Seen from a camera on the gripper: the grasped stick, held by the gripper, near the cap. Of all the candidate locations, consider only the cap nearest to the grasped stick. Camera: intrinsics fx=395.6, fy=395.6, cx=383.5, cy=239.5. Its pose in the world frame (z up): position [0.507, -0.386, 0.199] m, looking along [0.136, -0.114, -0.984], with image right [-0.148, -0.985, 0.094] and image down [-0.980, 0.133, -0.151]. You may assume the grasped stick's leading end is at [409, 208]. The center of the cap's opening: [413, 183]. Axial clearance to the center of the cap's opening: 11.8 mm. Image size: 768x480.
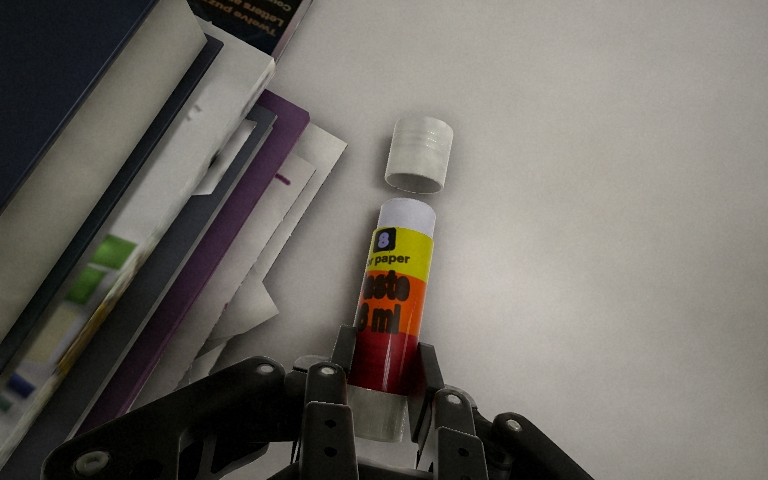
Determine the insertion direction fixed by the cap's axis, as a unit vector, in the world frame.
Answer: [0.94, -0.34, 0.00]

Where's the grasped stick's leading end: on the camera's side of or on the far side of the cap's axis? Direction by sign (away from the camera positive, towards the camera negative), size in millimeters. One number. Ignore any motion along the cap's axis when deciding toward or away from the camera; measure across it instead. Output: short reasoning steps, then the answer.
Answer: Leading end at [409, 208], cap at [413, 183]
Gap along the axis ≈ 11.8 mm
Pushed straight in, it lands at [413, 185]
Its miss has a component of 1.5 px away from the camera
Scale that way ≈ 0.65 px/mm
Offset = 1.5 / 0.65 = 2.3 mm
Answer: 2.3

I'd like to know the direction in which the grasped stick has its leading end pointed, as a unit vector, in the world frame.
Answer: [0.93, -0.35, -0.15]

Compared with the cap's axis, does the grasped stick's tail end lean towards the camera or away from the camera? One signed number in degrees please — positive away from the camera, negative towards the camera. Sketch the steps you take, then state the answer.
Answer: If it were straight, the grasped stick would be seen about 75° from end-on
It's seen about 67° from end-on
Its tail end leans 75 - 67 = 8° towards the camera, so its leading end points away from the camera
Answer: -8
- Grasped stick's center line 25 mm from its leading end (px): [400, 256]
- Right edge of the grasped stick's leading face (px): [433, 212]
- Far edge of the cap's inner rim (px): [412, 192]
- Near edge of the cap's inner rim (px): [415, 174]
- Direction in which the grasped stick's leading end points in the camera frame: [0.19, -0.93, 0.31]
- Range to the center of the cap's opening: 19.5 cm
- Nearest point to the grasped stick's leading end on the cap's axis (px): [409, 206]
